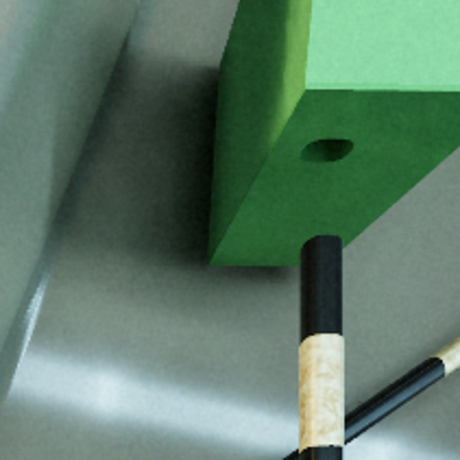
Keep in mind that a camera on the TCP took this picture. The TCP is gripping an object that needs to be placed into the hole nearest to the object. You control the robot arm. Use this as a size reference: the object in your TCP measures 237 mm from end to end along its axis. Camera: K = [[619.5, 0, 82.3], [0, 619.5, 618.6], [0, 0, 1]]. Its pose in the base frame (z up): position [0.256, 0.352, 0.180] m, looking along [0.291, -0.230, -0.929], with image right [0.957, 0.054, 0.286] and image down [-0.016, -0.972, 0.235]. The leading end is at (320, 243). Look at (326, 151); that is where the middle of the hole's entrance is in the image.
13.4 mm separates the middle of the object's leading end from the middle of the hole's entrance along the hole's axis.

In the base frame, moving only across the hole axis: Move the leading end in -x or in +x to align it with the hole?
-x

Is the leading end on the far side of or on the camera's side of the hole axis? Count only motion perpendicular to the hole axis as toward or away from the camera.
Far side

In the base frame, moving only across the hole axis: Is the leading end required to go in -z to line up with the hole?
No

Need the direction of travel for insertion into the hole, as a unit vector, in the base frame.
[-0.03, 1.00, 0.00]

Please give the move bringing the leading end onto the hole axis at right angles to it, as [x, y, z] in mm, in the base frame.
[-3.3, -0.1, 3.6]

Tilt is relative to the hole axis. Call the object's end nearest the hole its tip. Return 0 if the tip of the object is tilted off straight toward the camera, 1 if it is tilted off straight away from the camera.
1

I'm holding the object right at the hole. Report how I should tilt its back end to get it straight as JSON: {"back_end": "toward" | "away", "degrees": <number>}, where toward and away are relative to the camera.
{"back_end": "away", "degrees": 13}

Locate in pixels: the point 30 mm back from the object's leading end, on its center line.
(321, 401)

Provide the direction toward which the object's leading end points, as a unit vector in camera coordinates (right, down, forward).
[0.00, -1.00, 0.00]

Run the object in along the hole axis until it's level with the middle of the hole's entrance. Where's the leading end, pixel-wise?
(328, 162)

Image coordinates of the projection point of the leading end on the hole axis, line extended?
(317, 234)

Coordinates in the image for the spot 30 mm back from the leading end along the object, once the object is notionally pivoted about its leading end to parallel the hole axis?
(303, 409)

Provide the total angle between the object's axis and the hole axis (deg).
14 degrees

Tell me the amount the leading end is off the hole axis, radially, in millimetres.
5 mm
